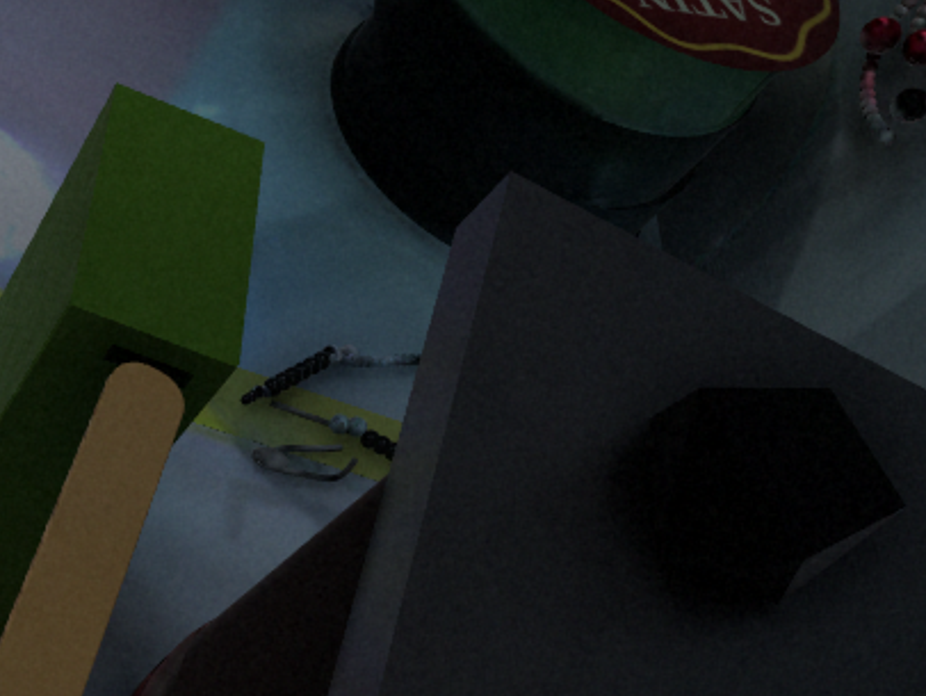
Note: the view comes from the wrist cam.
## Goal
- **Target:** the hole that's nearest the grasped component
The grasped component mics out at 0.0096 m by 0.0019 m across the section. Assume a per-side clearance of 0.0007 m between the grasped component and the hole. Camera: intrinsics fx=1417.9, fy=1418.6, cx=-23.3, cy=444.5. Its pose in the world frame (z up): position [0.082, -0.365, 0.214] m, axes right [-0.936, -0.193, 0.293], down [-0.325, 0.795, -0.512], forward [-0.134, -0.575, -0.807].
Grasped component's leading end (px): [154, 373]
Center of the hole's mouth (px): [148, 366]
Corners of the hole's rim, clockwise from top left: [112, 344], [194, 374], [183, 389], [102, 359]
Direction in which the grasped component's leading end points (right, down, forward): [0.34, -0.73, 0.59]
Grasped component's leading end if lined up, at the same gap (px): [144, 393]
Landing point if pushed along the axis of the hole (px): [158, 346]
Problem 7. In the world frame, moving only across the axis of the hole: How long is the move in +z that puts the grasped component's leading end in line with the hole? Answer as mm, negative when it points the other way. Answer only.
-4.1
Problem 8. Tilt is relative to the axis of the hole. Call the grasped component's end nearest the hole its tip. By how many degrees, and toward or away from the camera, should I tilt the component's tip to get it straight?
3 degrees, toward the camera.
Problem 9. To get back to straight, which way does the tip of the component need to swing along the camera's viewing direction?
Toward the camera
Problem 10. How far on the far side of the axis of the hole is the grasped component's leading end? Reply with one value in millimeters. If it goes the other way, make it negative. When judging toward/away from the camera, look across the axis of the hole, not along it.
-4.1
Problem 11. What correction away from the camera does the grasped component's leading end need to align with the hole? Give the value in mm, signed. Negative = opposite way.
+4.1
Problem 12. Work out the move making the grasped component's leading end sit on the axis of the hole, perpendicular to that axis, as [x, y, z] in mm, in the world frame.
[-0.5, 0.0, -4.1]
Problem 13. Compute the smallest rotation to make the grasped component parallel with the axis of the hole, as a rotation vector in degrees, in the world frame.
[0, 0, 9]
